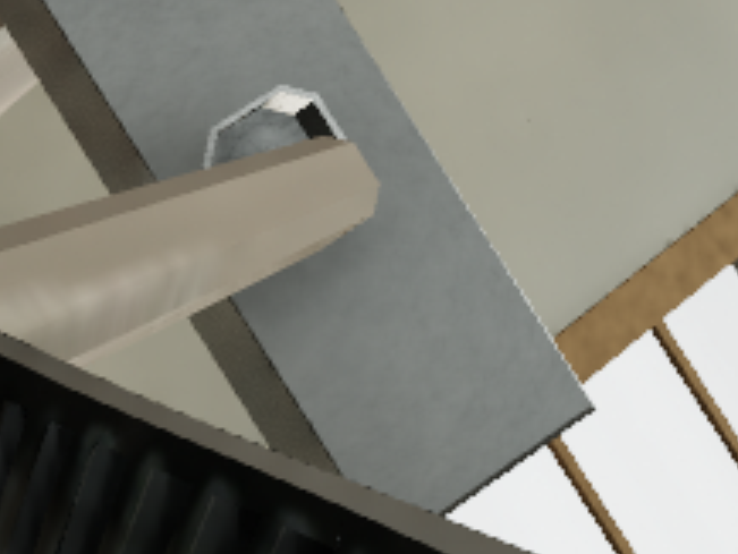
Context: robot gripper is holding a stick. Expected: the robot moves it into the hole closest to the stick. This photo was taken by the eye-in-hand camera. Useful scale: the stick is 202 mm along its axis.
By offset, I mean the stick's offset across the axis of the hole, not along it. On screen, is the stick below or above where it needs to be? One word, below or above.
below

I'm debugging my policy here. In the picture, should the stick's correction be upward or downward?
Upward

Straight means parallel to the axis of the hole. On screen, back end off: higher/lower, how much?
Lower, 10°

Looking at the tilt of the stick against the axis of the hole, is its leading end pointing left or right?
right

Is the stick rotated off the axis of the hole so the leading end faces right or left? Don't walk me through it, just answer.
right
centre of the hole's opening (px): (277, 156)
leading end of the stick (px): (320, 193)
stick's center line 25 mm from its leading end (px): (247, 221)
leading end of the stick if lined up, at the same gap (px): (301, 140)
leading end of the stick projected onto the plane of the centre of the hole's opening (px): (294, 205)
